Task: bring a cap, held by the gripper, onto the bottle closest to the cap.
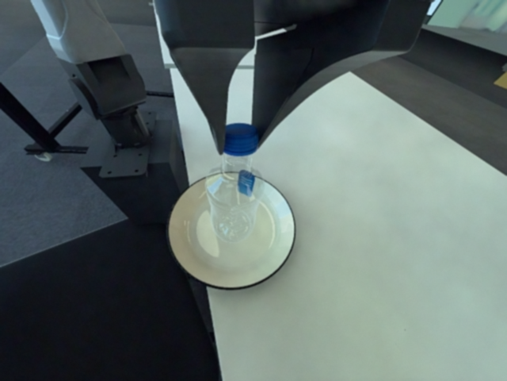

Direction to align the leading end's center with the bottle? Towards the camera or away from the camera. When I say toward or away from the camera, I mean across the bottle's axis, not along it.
towards
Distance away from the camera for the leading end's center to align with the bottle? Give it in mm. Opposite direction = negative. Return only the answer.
-2.6
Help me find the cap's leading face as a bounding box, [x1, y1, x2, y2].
[221, 140, 257, 156]
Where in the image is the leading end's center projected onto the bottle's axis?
[238, 149]
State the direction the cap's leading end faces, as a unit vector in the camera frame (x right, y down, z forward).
[-0.01, 0.77, 0.64]
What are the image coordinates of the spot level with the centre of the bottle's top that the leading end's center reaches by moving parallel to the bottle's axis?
[239, 153]
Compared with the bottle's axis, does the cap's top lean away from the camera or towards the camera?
away
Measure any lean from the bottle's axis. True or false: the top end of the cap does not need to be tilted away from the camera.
True
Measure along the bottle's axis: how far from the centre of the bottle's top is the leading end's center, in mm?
7.2 mm
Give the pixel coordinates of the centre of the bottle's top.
[237, 155]
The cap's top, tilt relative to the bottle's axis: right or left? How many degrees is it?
left, 6°
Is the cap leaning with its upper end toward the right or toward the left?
Its upper end is leaning toward the left.
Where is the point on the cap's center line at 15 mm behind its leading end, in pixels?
[239, 130]
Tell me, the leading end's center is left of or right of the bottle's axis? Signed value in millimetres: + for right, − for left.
+1.4
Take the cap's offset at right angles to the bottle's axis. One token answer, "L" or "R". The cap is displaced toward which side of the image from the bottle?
R
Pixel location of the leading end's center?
[239, 147]
